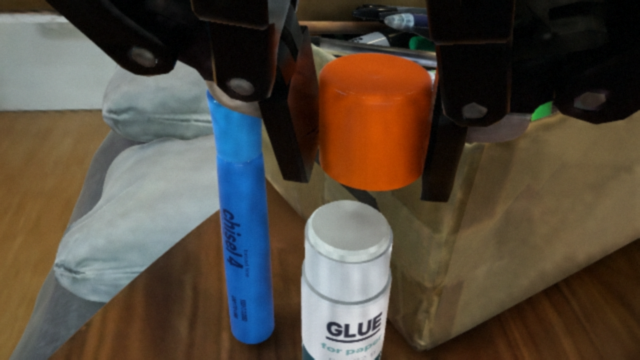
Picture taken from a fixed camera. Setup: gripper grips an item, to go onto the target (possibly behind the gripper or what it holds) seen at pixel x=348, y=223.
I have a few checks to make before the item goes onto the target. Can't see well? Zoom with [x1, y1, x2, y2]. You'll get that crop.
[240, 20, 500, 280]
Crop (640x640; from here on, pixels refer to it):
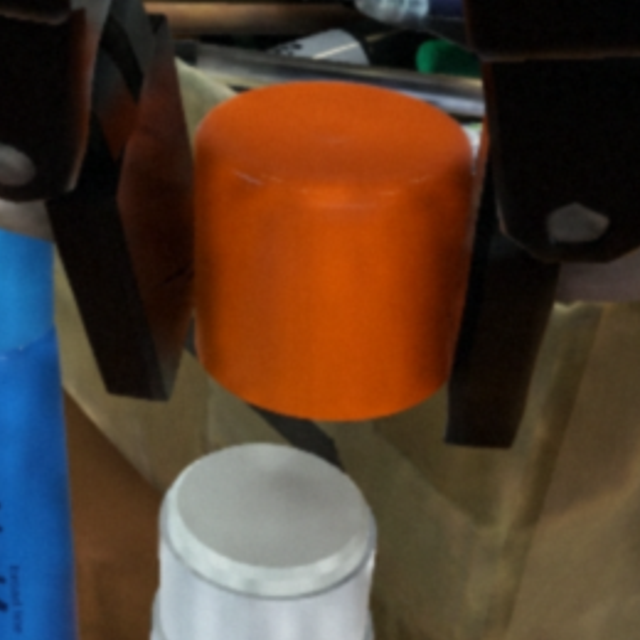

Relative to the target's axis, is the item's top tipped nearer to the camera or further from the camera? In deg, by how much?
further, 3°

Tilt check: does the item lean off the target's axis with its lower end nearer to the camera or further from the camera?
nearer

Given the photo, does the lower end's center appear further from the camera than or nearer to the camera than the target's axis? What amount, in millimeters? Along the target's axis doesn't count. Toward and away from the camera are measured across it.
further, 5.6 mm

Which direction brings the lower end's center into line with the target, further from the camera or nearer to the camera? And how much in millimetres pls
nearer, 5.6 mm
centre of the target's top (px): (267, 501)
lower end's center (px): (323, 348)
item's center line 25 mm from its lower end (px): (339, 132)
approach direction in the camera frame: [-0.02, 0.79, 0.61]
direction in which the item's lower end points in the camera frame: [-0.01, 0.82, 0.57]

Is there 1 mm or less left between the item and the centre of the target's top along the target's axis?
no
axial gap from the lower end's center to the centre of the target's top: 17.9 mm
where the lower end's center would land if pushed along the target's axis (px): (310, 473)
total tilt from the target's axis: 3°
